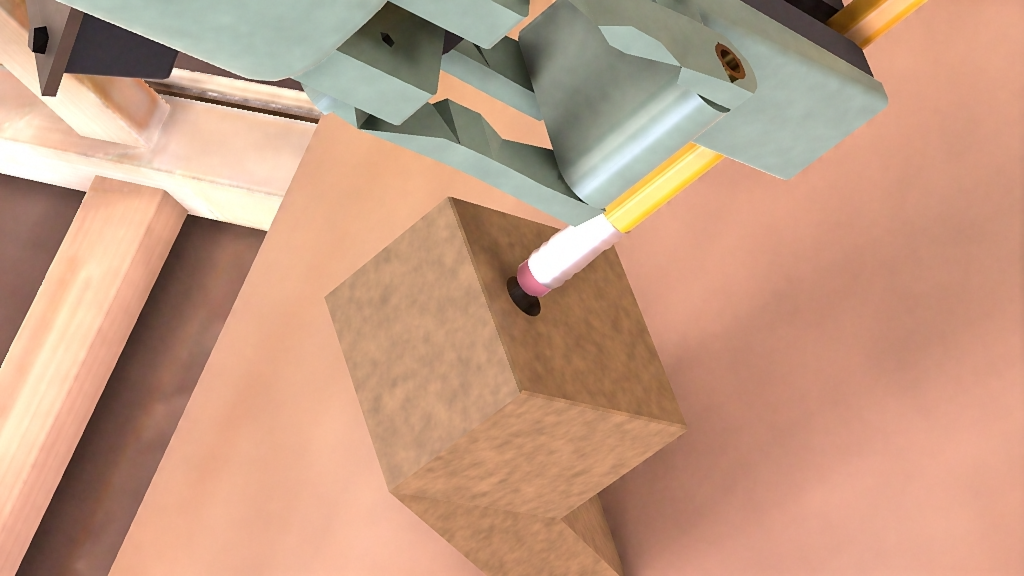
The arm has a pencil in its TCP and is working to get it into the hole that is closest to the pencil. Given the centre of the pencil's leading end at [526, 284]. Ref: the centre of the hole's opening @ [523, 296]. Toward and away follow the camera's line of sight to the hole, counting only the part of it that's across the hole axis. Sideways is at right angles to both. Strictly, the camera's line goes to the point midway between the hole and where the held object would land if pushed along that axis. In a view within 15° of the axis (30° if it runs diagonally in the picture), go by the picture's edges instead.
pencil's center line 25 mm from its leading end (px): [628, 204]
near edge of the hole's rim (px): [514, 303]
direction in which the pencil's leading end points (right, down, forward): [-0.69, 0.54, 0.48]
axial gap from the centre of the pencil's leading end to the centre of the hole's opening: 2.5 mm
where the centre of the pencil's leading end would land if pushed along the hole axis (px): [516, 291]
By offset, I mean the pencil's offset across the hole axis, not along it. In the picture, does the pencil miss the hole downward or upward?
It misses upward in the picture.
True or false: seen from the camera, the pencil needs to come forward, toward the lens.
False
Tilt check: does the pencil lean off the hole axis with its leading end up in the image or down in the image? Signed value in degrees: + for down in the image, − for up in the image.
0
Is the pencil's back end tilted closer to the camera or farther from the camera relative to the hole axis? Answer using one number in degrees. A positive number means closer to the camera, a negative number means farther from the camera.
0
